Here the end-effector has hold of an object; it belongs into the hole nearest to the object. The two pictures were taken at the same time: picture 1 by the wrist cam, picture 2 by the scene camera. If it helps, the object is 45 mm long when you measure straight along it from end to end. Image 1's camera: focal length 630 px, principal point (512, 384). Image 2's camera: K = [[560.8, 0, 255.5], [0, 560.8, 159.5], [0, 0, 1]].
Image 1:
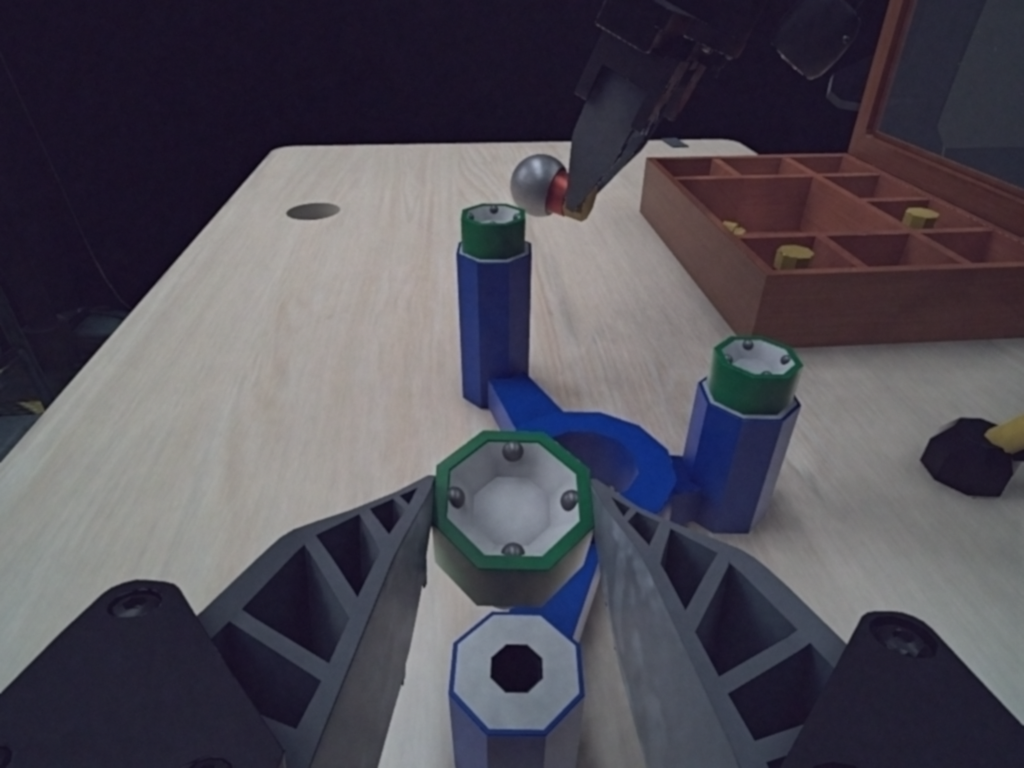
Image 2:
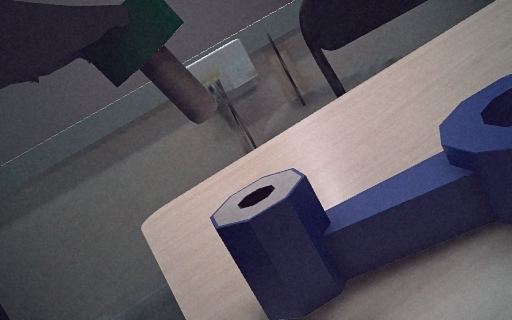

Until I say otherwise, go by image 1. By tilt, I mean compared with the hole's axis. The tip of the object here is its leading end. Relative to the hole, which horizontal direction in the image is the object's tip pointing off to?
Left
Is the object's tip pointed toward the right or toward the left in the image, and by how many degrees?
Toward the left, 3°
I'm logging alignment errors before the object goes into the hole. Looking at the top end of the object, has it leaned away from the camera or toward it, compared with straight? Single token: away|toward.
toward
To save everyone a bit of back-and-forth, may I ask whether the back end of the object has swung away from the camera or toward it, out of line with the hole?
Toward
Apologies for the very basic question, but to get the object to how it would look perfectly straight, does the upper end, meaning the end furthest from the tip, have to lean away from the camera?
Yes
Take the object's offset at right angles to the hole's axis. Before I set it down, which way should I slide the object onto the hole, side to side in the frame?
Right
